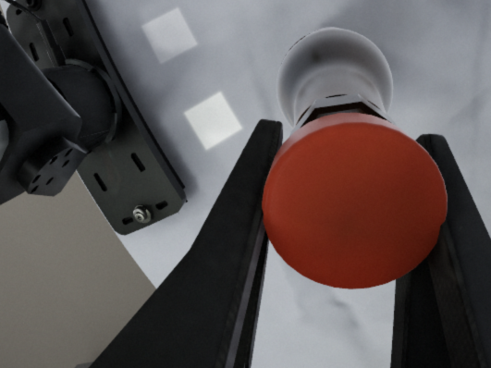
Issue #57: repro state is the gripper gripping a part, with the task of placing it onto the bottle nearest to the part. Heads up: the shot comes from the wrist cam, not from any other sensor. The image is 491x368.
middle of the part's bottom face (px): [349, 187]
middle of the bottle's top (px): [346, 157]
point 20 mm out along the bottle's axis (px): [352, 192]
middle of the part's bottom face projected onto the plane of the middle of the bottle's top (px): [346, 169]

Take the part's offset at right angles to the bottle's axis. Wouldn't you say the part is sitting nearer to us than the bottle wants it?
No

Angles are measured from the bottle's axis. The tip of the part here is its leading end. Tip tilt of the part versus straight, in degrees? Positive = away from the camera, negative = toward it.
+3°

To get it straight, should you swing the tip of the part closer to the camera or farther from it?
closer
